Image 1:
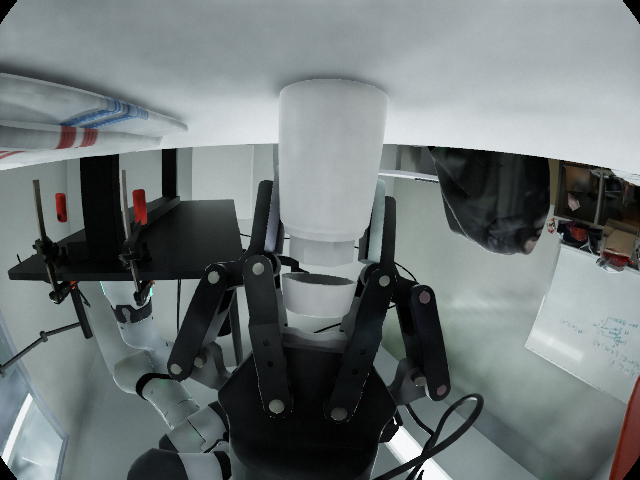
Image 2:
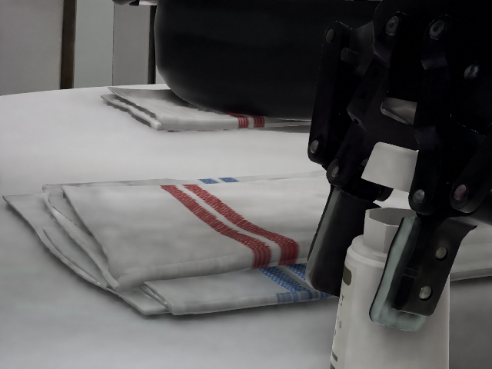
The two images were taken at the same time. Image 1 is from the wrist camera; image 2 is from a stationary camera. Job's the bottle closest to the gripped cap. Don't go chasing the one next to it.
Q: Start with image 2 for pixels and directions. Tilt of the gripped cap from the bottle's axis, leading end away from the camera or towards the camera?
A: Towards
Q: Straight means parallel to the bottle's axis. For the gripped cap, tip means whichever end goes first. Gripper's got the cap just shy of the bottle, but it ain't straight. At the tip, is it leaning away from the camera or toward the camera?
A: Toward
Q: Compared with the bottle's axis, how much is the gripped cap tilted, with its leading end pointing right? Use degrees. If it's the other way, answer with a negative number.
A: -10
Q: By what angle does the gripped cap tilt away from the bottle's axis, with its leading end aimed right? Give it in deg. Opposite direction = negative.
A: -10
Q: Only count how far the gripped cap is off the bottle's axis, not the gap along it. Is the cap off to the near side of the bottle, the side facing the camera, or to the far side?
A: far
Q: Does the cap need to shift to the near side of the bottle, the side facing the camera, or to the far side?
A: near
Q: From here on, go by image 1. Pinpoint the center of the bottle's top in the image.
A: (322, 255)
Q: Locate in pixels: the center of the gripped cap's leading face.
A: (319, 278)
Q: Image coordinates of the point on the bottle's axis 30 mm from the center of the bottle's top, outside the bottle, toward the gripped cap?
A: (318, 316)
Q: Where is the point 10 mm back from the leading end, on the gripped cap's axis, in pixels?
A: (317, 301)
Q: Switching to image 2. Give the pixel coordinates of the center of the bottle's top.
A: (401, 217)
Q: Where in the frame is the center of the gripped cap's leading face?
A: (406, 189)
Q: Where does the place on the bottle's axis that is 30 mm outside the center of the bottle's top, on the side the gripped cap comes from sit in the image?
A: (409, 136)
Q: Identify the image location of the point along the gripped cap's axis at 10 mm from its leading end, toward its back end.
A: (413, 163)
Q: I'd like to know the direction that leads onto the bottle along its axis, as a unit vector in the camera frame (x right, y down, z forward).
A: [-0.05, 0.97, 0.25]
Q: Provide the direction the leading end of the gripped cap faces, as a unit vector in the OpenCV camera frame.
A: [-0.25, 0.96, 0.08]
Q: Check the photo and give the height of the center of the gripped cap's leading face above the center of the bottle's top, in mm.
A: 10.0
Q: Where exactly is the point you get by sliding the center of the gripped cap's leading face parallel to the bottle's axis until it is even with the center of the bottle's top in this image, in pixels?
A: (404, 216)
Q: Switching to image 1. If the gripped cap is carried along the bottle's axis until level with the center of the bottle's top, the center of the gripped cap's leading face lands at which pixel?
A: (320, 256)
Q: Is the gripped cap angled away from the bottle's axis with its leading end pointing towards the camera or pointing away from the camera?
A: Away
